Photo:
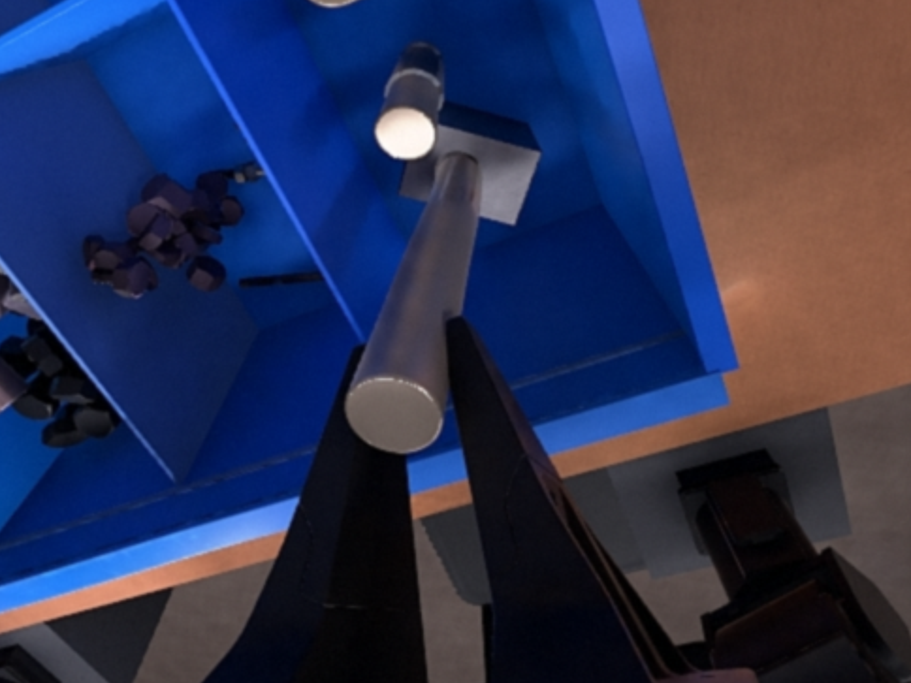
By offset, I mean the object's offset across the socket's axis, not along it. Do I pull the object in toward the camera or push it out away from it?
Push it out away from the camera, 4.3 mm.
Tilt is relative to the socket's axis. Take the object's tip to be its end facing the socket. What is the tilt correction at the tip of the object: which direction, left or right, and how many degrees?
Left, 6°
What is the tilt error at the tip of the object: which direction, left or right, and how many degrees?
Right, 6°
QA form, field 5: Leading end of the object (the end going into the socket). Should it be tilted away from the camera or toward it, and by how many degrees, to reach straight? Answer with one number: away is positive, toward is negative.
-2°
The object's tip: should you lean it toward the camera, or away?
toward
